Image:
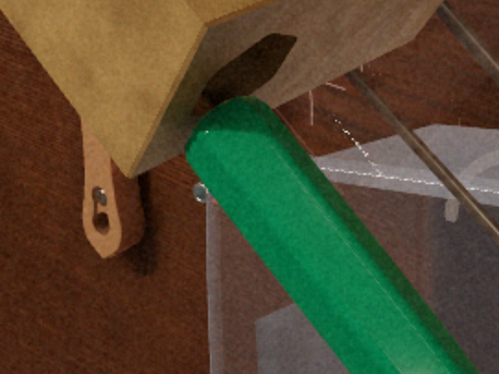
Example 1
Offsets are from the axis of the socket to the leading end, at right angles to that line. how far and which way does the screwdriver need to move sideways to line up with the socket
5.7 mm right
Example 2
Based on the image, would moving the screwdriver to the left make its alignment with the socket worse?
Yes
